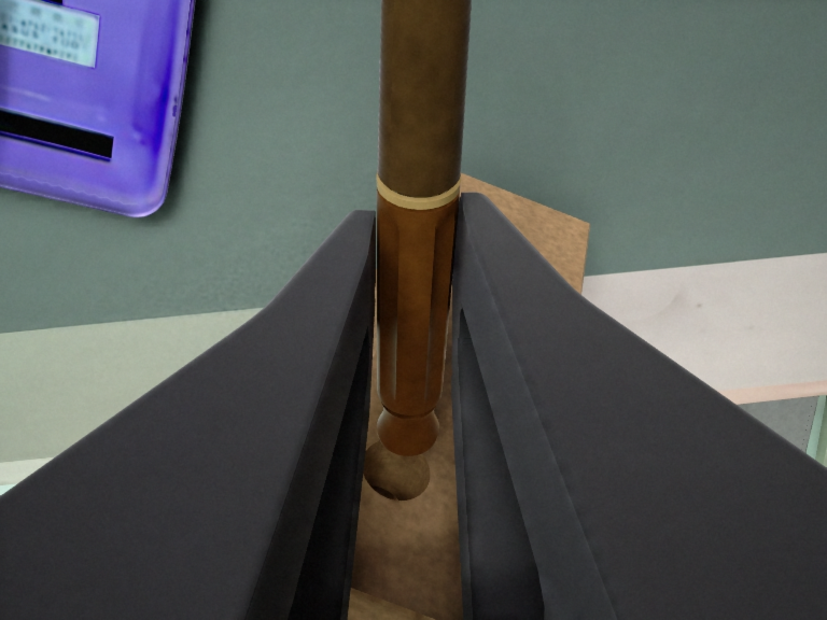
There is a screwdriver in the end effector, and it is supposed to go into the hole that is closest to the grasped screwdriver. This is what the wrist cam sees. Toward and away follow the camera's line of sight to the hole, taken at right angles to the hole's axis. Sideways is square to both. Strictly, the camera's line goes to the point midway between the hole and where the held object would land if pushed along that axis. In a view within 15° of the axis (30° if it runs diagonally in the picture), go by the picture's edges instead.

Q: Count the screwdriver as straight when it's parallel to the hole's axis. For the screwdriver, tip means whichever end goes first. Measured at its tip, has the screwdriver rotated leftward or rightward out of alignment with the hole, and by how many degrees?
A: Rightward, 14°

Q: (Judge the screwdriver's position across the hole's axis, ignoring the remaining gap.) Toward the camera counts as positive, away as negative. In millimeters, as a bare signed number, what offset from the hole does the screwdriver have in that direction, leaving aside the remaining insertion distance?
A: -3.0

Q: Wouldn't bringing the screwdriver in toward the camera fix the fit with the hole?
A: Yes

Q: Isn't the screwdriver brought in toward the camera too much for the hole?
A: No
